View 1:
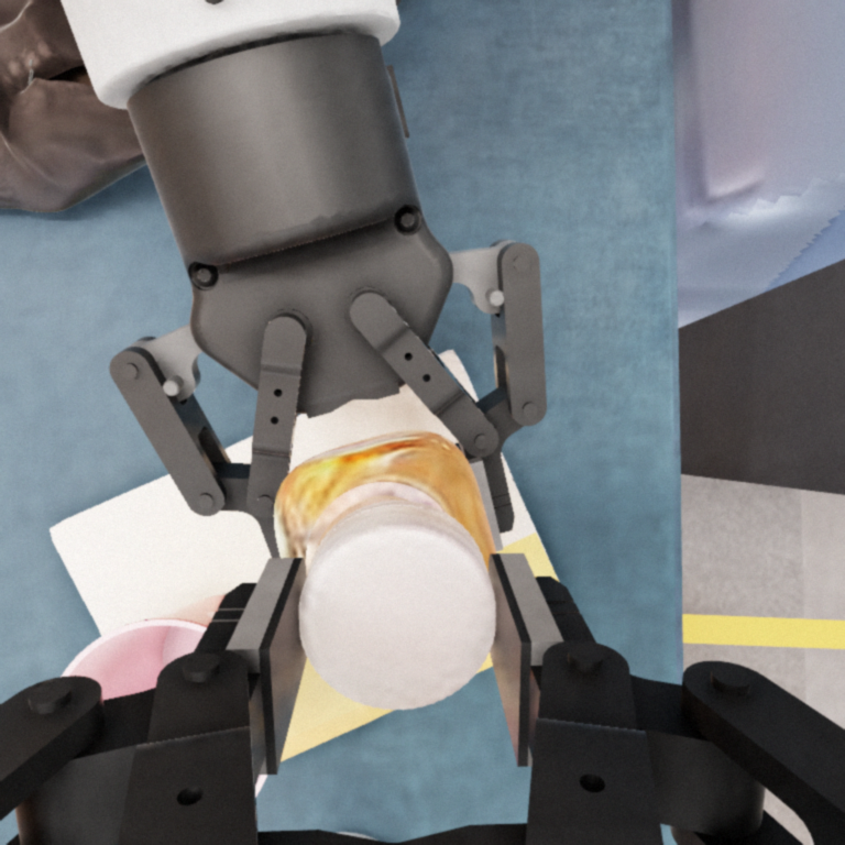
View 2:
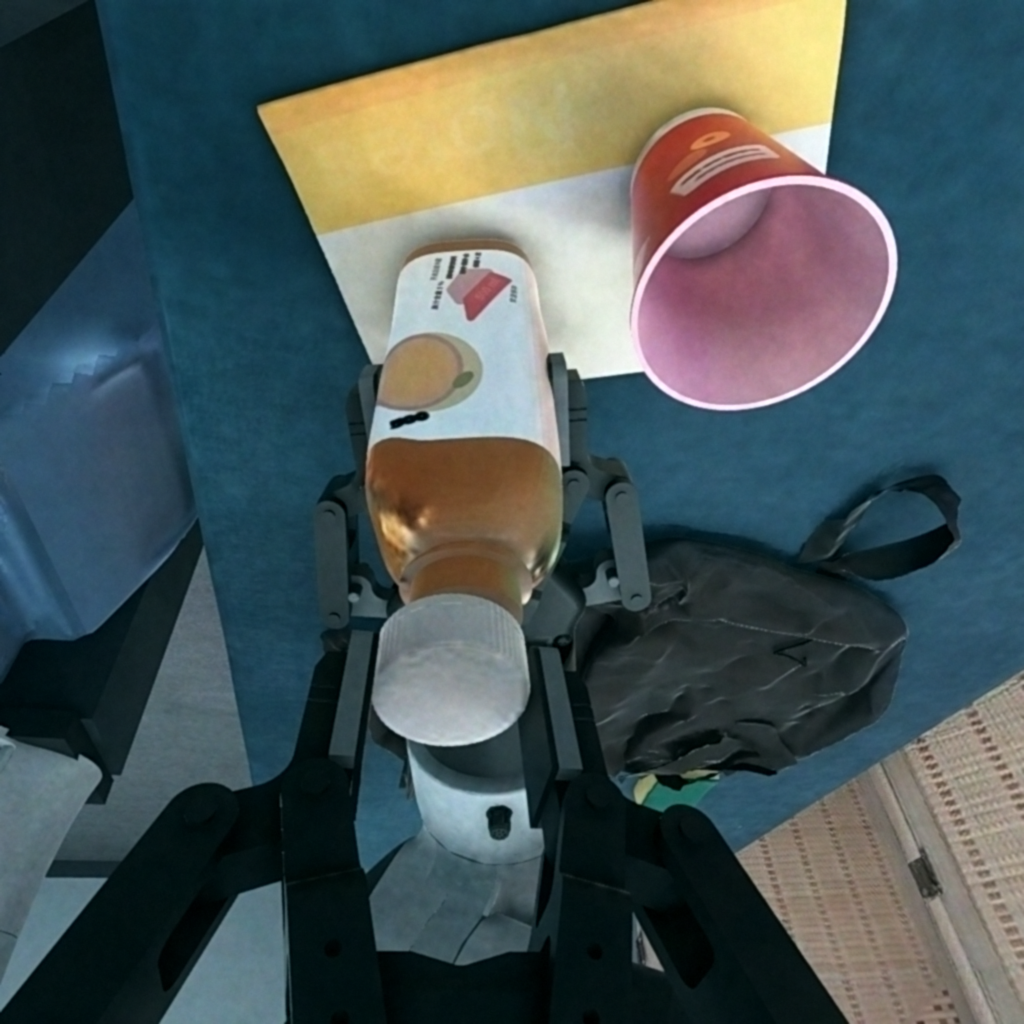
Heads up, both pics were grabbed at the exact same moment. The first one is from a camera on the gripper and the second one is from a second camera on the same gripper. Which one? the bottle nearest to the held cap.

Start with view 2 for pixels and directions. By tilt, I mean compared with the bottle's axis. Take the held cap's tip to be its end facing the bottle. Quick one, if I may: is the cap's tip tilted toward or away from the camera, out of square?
Away

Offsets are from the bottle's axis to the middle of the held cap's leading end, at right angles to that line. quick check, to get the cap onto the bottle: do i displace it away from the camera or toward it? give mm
away from the camera, 2.2 mm

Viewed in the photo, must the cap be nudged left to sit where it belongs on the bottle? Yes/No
No

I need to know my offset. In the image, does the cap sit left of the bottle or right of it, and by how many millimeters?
Left of it, 3.5 mm

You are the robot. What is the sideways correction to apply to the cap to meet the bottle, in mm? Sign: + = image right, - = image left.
+3.5 mm
